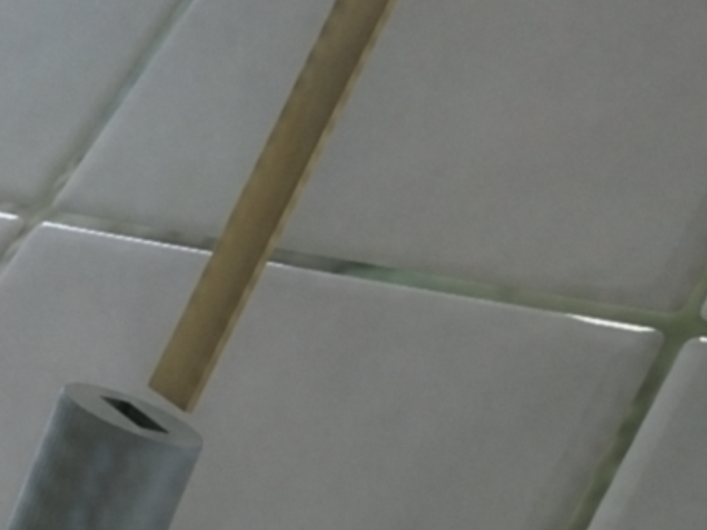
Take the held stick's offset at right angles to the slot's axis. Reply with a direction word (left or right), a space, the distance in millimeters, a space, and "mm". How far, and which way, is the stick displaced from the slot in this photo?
right 3 mm

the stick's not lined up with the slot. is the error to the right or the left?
to the right

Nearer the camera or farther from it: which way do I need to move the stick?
Farther from it.

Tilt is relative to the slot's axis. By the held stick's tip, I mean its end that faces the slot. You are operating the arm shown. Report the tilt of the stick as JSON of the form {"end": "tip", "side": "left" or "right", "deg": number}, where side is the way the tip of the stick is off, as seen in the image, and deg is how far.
{"end": "tip", "side": "left", "deg": 4}
